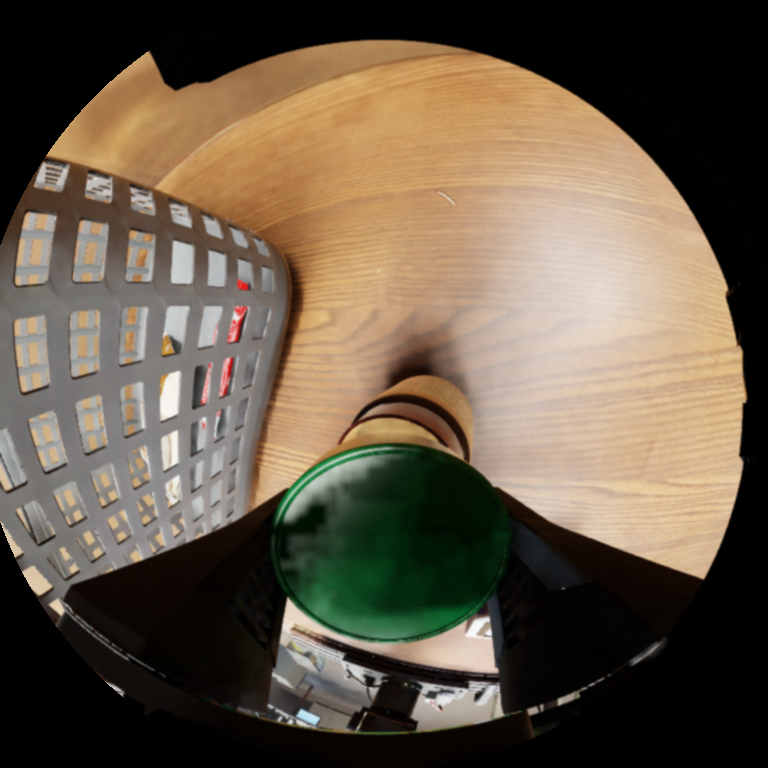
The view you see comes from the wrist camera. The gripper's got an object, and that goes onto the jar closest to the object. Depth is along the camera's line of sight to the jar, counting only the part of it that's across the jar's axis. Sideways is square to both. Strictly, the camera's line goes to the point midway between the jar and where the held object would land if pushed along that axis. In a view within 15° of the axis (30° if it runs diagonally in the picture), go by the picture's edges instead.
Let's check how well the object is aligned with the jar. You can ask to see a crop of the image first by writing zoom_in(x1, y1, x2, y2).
zoom_in(260, 280, 630, 650)
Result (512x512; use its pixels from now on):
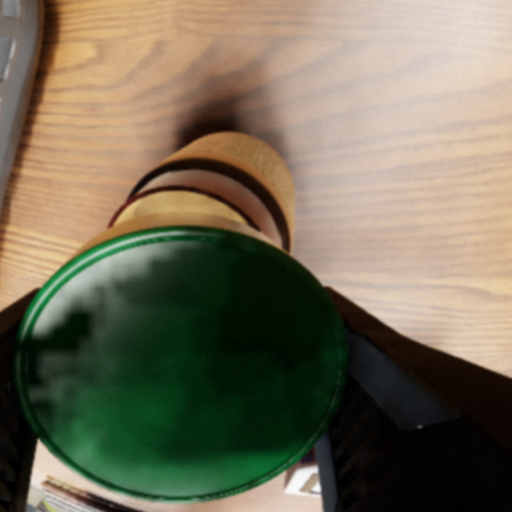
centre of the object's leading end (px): [180, 349]
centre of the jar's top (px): [183, 272]
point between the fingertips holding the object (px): [179, 314]
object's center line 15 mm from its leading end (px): [182, 381]
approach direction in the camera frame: [0.33, -0.19, 0.93]
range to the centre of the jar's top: 12.8 cm
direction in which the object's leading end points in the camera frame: [-0.01, 0.07, 1.00]
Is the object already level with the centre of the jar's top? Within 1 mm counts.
no
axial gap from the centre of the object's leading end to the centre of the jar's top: 37.6 mm
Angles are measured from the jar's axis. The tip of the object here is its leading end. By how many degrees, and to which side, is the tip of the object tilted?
11° to the left
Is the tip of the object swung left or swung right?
It's swung left.
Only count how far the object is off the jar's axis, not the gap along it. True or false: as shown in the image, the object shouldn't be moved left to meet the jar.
False
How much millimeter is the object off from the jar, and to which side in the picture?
9.6 mm to the right
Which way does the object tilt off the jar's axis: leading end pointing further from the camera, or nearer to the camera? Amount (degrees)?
further, 22 degrees
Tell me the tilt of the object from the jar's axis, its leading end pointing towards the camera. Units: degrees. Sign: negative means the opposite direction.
-22
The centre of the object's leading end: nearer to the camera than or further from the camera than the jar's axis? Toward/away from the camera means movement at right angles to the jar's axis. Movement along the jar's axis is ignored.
nearer
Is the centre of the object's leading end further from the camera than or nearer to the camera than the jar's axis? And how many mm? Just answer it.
nearer, 5.2 mm
